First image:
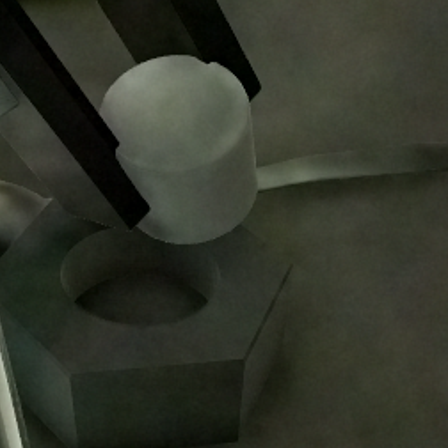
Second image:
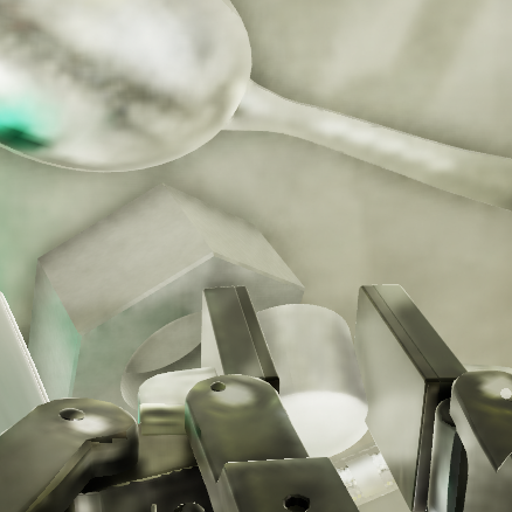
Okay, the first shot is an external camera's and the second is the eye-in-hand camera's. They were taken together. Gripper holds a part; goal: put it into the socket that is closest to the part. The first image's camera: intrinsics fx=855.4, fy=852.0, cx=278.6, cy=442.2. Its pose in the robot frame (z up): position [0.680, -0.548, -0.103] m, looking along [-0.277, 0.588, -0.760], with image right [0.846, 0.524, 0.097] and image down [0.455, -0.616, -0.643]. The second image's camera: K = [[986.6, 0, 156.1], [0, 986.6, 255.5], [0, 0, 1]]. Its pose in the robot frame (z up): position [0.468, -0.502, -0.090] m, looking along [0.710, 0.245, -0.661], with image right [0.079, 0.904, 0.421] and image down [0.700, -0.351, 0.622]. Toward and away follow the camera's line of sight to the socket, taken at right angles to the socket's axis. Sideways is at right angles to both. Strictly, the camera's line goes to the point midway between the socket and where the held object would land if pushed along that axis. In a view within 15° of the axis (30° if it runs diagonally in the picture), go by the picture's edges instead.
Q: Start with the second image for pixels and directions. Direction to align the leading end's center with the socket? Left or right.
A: left
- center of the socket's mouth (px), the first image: (141, 272)
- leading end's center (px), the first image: (189, 187)
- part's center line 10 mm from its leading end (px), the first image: (181, 146)
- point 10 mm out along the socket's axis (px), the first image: (139, 220)
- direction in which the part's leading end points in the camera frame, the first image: [0.04, 0.37, 0.93]
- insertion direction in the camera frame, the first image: [-0.10, 0.64, 0.76]
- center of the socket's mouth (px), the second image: (185, 363)
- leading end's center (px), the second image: (285, 344)
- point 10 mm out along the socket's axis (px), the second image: (210, 403)
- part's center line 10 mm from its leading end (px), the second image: (295, 390)
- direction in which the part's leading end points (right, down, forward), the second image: [-0.09, -0.74, 0.66]
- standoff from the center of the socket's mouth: 6 mm
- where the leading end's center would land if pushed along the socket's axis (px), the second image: (267, 320)
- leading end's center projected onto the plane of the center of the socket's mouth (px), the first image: (189, 218)
